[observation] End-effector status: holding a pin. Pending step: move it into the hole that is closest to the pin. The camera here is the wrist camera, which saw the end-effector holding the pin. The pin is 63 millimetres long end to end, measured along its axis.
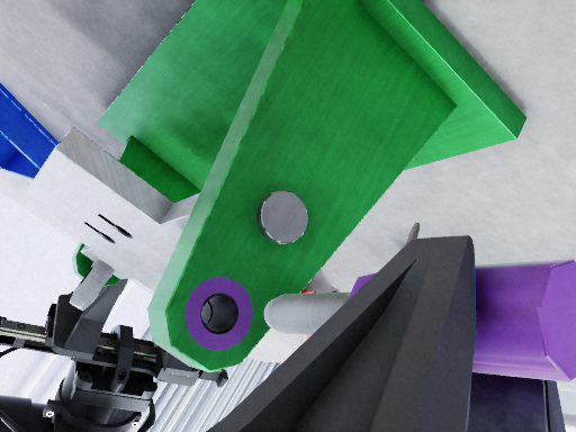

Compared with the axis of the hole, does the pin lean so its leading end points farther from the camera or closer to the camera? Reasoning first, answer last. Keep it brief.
If it were straight, the pin would be seen about 27° from end-on
It's seen about 35° from end-on
Its back end leans 35 - 27 = 8° farther from the camera, so its leading end points closer to the camera
Answer: Closer
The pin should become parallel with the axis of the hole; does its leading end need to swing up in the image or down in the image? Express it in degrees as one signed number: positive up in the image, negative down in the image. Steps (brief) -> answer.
Leading end at (275, 313)
50 mm back along its center line: (483, 317)
If it were straight, that would be at (446, 317)
The difference has a component of 1.3 px up in the image
At about 7.45 px/mm, that's 1.3 / 7.45 = 0.2 mm
Its back end leans asin(0.2 / 50) = 0° that way
Answer: 0
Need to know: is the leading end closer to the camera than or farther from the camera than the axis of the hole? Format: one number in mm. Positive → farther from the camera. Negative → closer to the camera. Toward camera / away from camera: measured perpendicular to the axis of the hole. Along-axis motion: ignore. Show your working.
Leading end at (275, 313), hole at (219, 313)
Gap along the axis ≈ 29.0 mm
Pushed straight in, it lands at (221, 312)
Its miss has a component of 1.9 px farther from the camera
Scale that way ≈ 3.76 px/mm
Offset = 1.9 / 3.76 = 0.5 mm
Answer: +0.5
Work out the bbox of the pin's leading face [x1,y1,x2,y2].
[261, 297, 288, 330]
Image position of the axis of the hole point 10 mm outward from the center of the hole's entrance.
(235, 314)
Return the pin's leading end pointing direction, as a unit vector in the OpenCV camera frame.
[-0.60, 0.12, 0.79]
